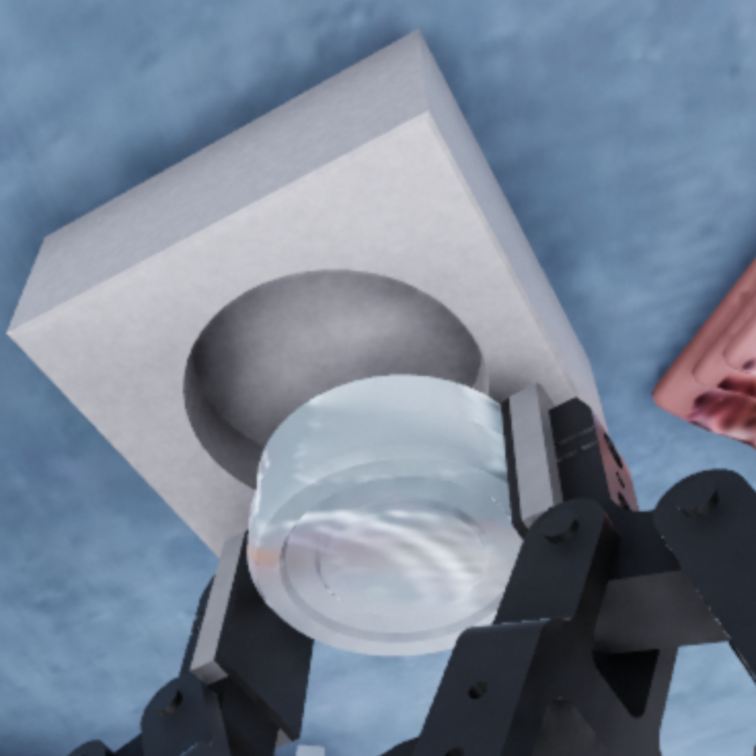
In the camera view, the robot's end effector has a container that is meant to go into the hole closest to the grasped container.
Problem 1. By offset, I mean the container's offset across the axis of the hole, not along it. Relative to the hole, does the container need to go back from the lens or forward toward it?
Forward toward the lens, 17 mm.
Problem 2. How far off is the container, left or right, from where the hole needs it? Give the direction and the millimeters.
11 mm right
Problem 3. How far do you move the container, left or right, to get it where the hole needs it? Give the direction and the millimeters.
11 mm left
